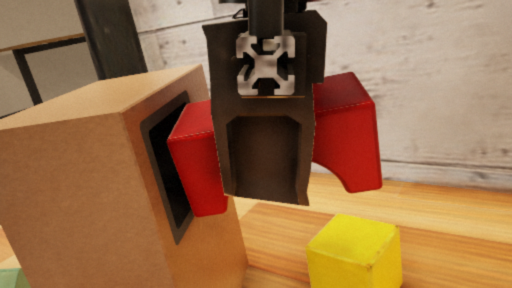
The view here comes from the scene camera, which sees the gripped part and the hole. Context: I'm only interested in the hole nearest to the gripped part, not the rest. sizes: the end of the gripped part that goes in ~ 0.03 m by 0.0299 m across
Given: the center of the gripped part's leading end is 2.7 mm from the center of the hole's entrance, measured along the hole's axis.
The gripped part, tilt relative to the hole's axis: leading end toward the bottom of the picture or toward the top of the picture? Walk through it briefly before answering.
Leading end at [189, 158]
50 mm back along its center line: [334, 131]
If it were straight, that would be at [336, 141]
The difference has a component of 10.3 px toward the top of the picture
At about 3.1 px/mm, that's 10.3 / 3.1 = 3.3 mm
Its rear end leans asin(3.3 / 50) = 4° that way, so its leading end points toward the bottom of the picture
=> down

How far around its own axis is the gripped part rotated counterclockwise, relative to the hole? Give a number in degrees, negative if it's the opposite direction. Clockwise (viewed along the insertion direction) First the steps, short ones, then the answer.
Across its leading end, its midline runs from [175, 120] to [201, 193]
Matched to the hole, that would run from [176, 118] to [200, 196]
So it's rolled about 7° counterclockwise
=> 7

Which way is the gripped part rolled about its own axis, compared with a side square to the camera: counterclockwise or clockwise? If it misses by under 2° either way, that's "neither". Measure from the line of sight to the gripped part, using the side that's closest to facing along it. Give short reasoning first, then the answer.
Across its leading end, its midline runs from [175, 120] to [201, 193]
Square to the camera, that would run from [181, 116] to [197, 201]
So it's rolled about 27° counterclockwise
=> counterclockwise

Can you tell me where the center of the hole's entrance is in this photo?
[182, 161]

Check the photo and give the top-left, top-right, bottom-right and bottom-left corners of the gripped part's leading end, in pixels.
[184, 103], [207, 172], [194, 220], [164, 140]

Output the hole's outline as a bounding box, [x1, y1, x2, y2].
[147, 100, 207, 231]

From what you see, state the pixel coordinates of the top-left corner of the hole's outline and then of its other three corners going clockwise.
[147, 131], [186, 100], [207, 182], [177, 231]

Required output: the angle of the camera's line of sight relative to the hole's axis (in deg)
66°

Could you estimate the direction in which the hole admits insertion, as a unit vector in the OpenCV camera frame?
[-0.97, 0.12, 0.21]

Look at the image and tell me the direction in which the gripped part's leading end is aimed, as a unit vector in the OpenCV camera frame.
[-0.97, 0.18, 0.13]

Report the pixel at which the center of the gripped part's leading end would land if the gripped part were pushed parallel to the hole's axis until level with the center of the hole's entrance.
[182, 159]
